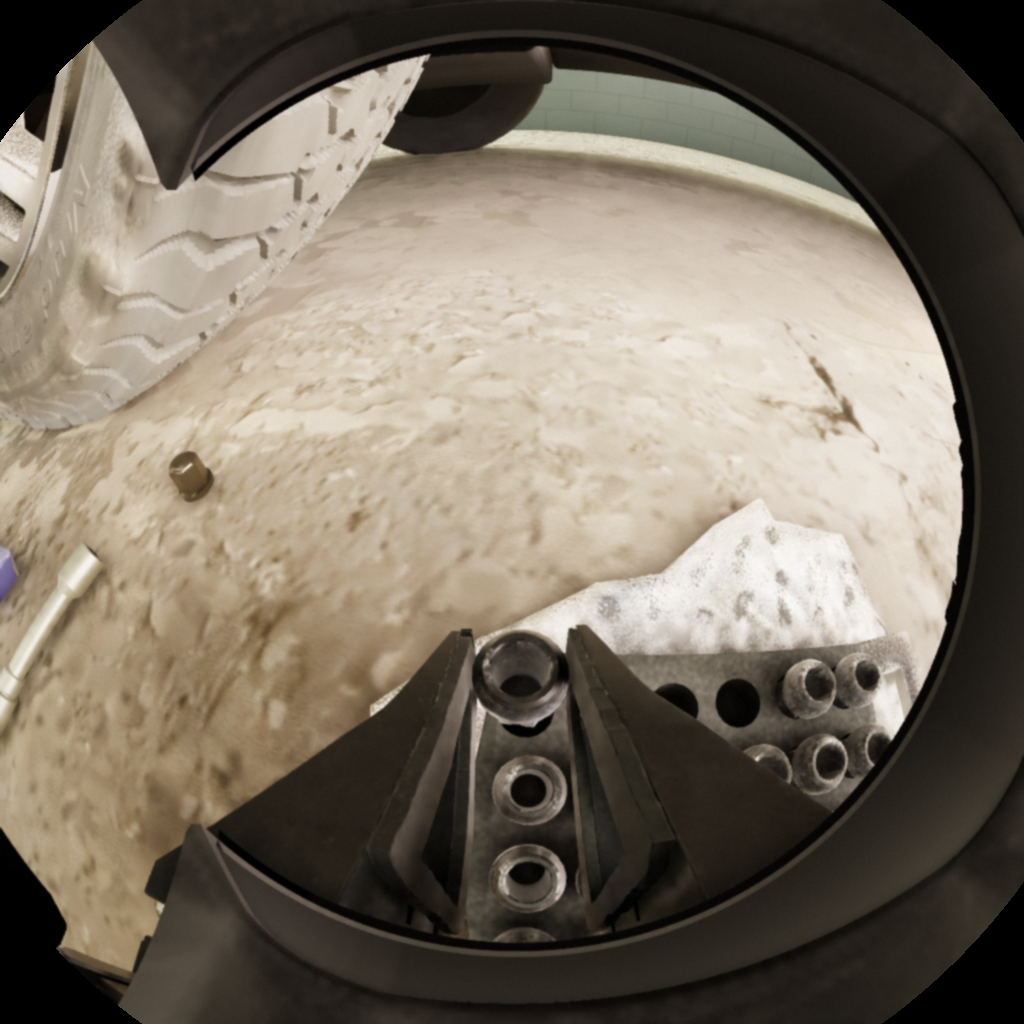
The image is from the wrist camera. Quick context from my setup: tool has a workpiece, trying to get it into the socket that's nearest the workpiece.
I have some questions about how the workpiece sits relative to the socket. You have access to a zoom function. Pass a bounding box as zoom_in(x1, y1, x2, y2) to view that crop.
zoom_in(470, 650, 600, 780)
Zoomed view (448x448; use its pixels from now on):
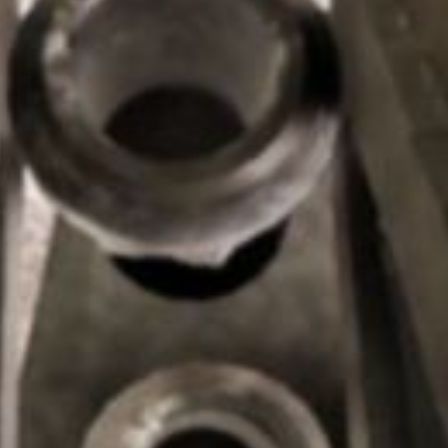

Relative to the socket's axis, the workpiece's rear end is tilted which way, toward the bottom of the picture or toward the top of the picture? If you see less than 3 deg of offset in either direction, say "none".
none

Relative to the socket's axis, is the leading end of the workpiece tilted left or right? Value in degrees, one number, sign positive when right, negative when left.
1

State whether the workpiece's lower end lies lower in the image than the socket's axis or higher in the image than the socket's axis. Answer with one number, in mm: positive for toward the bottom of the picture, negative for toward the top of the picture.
2

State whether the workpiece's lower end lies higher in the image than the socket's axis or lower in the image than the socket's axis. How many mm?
2 mm lower

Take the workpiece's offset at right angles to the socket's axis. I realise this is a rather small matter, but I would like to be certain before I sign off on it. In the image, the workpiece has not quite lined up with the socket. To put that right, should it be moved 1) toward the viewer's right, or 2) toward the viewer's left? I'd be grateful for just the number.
1

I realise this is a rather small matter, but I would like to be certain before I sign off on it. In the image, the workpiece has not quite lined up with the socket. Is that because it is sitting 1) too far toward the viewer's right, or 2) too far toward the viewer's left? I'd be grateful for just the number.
2

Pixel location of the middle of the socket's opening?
(191, 208)

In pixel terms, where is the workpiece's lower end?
(174, 168)

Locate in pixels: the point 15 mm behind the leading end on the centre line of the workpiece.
(174, 118)

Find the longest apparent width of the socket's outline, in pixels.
194

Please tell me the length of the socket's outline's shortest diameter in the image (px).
181

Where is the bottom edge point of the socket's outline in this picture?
(192, 302)

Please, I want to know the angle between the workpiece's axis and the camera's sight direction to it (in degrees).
14

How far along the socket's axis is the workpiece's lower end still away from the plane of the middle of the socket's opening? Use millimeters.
Unclear from nearly end-on: about 20 to 36 mm. A look from the side would settle it.

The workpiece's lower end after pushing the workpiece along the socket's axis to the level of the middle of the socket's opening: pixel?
(170, 231)

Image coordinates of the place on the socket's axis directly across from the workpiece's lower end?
(200, 140)

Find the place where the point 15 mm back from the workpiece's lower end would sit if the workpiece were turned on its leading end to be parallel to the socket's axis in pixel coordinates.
(178, 121)

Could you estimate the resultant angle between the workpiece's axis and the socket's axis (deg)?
1
